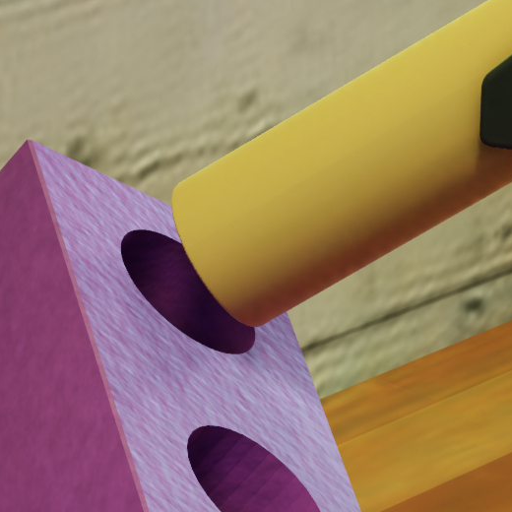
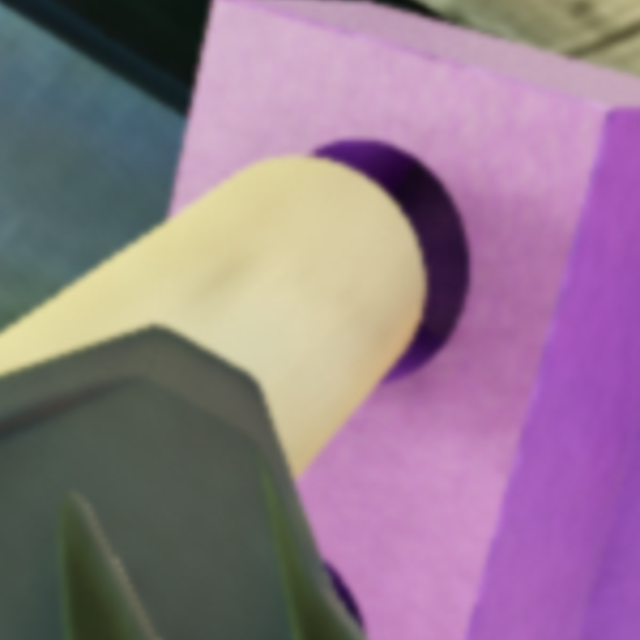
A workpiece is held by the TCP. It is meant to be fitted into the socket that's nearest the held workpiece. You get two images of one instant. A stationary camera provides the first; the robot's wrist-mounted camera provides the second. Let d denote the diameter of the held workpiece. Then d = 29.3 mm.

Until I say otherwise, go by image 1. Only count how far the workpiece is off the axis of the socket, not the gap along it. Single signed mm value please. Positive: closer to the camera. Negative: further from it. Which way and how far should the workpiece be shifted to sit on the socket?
-1.5
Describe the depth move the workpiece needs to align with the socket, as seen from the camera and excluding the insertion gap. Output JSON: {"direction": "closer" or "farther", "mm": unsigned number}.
{"direction": "farther", "mm": 1.5}
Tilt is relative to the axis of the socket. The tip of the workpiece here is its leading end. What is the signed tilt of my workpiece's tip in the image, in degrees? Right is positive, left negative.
-17°
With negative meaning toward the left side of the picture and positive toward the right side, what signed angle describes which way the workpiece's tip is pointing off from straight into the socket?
-17°
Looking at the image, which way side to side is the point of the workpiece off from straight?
Left
